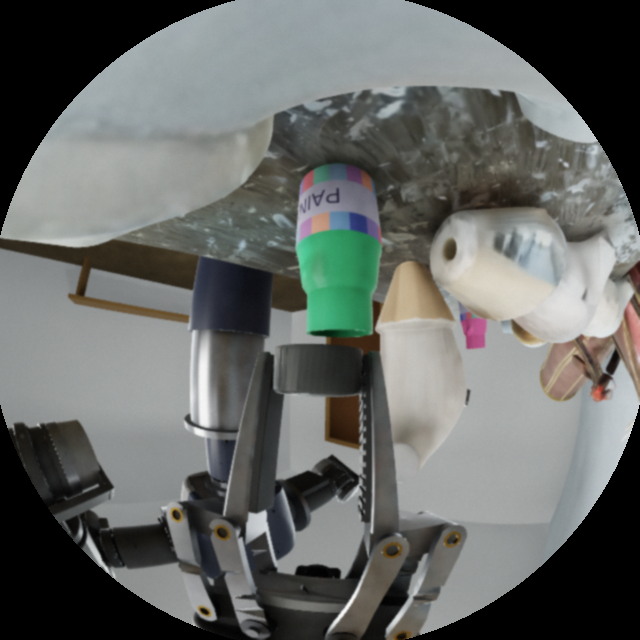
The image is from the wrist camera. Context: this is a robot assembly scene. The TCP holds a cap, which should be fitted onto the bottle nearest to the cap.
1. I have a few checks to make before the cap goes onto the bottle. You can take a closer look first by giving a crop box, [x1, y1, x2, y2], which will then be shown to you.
[190, 210, 410, 430]
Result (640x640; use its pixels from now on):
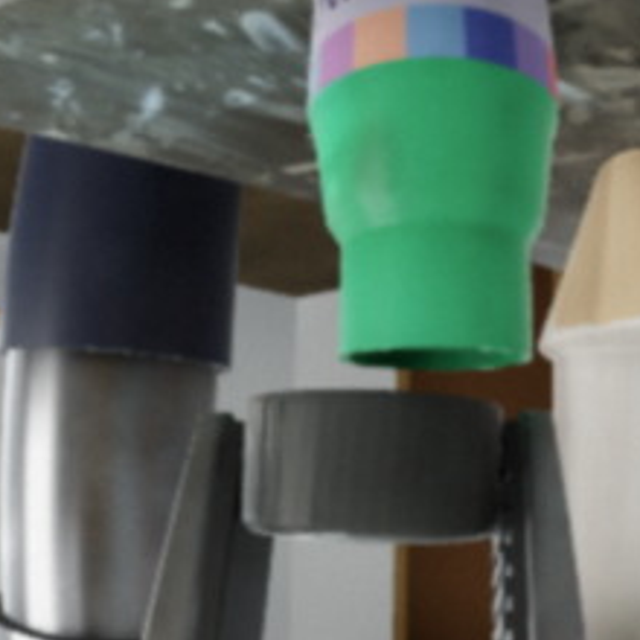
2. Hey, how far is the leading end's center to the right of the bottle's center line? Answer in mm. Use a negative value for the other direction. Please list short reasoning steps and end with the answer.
Leading end at [374, 408], bottle at [435, 360]
Gap along the axis ≈ 7.2 mm
Pushed straight on, it lands at [375, 357]
Its miss has a component of 60.7 px to the left
Scale that way ≈ 7.01 px/mm
Offset = 60.7 / 7.01 = 8.7 mm
So: -8.7
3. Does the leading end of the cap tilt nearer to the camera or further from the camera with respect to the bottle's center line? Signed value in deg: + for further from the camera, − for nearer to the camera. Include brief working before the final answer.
If it were straight, the cap would be seen about 87° from end-on
It's seen about 83° from end-on
Its tail end leans 87 - 83 = 4° nearer to the camera, so its leading end points further from the camera
So: 4
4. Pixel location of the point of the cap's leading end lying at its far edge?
[379, 422]
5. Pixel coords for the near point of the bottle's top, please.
[440, 346]
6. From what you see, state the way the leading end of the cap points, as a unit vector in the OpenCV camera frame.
[0.03, -0.97, 0.25]
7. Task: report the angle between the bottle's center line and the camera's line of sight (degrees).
83
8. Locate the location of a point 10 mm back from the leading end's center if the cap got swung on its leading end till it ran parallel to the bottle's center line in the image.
[373, 480]
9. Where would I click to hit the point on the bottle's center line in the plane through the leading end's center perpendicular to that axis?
[435, 410]
